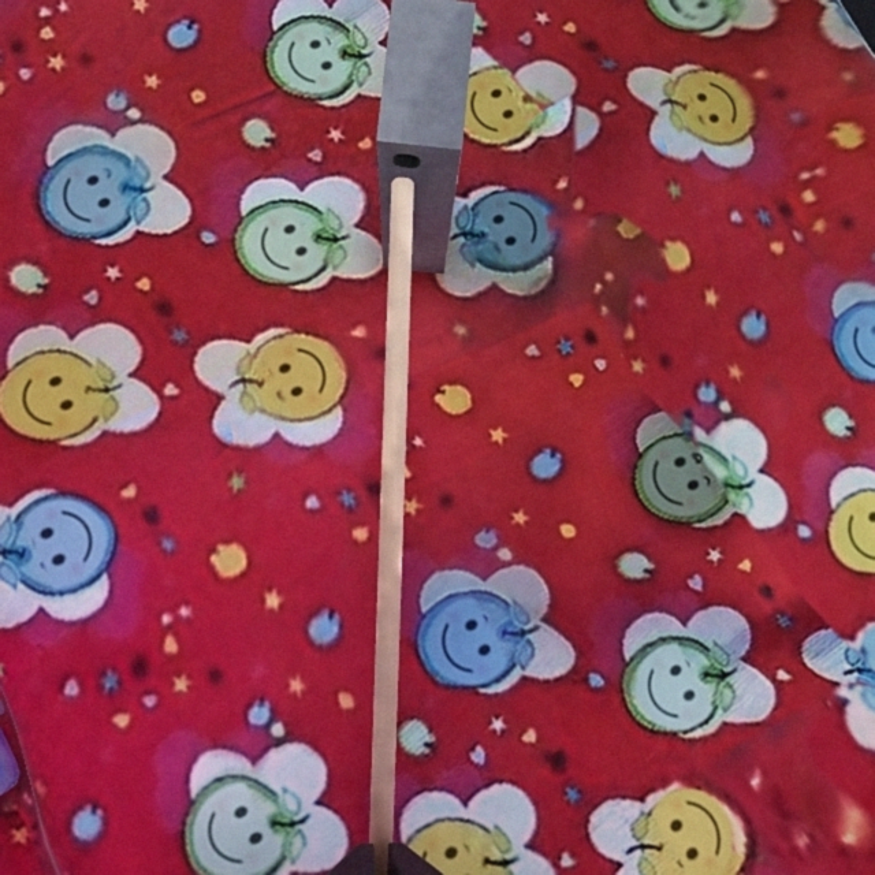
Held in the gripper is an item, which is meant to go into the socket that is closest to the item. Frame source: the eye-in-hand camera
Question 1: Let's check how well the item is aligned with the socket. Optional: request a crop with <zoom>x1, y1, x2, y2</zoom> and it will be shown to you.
<zoom>290, 70, 550, 330</zoom>
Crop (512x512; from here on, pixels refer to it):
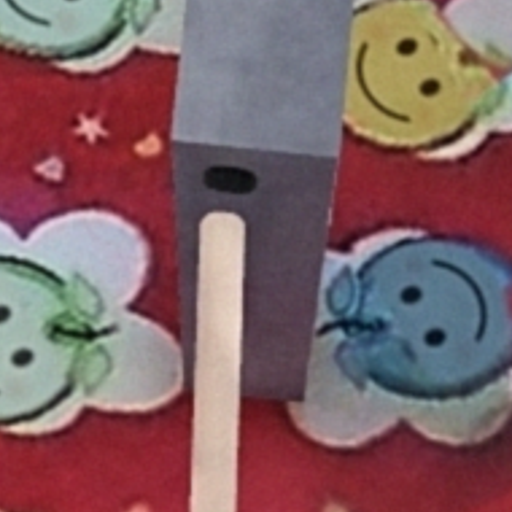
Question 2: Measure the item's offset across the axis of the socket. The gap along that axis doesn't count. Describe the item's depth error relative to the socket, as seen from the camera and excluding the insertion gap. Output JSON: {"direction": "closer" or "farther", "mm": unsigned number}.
{"direction": "closer", "mm": 2.3}
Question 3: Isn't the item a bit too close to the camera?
Yes
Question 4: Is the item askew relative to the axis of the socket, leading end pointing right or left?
Left
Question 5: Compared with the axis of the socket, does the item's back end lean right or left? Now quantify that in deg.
Right, 4°
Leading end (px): (222, 220)
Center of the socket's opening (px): (229, 180)
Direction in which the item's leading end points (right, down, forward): [0.02, -0.98, 0.18]
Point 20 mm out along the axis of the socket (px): (211, 353)
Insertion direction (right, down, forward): [0.09, -0.98, 0.18]
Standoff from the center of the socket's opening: 6.0 mm
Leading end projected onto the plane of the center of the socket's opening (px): (227, 169)
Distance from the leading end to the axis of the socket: 2.4 mm
